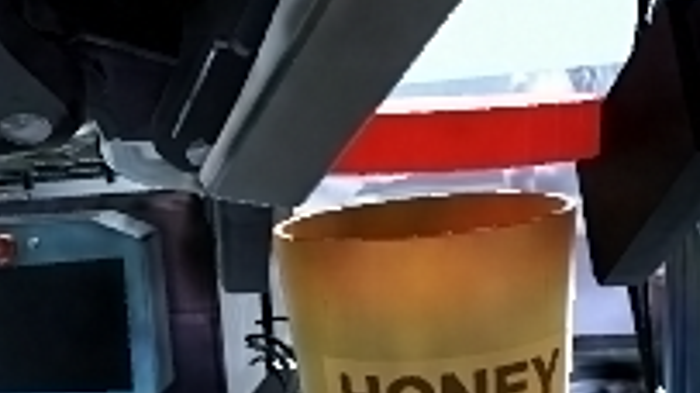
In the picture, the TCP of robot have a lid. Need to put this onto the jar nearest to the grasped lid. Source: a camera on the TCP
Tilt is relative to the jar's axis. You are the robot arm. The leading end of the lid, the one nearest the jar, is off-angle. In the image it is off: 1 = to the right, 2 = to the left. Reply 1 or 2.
2

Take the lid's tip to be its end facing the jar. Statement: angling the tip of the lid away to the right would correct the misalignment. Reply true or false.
true

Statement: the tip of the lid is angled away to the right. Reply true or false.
false
